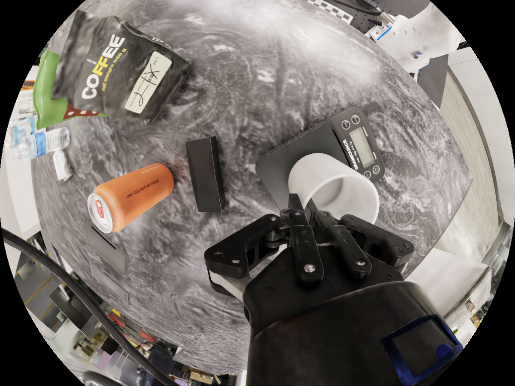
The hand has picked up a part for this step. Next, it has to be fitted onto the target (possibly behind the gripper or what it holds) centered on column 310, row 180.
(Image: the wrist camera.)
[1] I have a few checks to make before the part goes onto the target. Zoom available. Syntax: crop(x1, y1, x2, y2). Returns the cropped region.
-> crop(220, 100, 420, 300)
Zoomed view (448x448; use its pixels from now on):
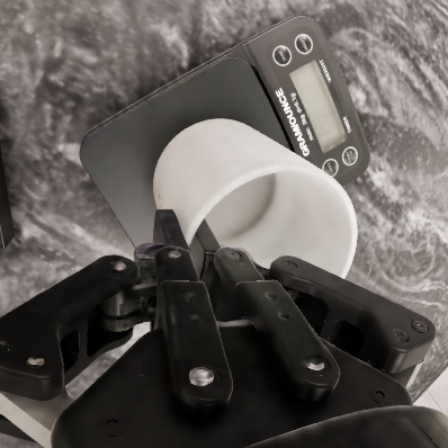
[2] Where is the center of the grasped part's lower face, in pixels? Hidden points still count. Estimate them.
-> [216, 182]
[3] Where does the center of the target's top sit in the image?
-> [204, 181]
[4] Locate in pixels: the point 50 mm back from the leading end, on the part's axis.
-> [241, 215]
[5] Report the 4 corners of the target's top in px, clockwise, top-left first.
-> [69, 146], [242, 47], [316, 213], [164, 296]
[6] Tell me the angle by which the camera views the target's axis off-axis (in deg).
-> 19.5°
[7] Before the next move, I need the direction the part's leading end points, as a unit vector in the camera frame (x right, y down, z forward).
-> [0.05, -0.39, 0.92]
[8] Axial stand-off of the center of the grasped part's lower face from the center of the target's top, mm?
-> 17.9 mm
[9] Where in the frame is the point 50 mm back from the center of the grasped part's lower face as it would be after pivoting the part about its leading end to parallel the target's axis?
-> [238, 209]
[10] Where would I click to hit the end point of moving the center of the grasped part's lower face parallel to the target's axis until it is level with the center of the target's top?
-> [210, 174]
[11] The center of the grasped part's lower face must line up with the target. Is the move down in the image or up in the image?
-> Down
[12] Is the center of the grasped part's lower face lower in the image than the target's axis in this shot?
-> No
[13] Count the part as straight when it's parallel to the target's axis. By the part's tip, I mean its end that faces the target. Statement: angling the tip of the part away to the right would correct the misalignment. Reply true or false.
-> true
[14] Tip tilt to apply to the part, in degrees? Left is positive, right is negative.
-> -2.4°
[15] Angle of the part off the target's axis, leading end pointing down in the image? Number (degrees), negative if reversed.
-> -3.4
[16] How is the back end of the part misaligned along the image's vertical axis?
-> Tilted down
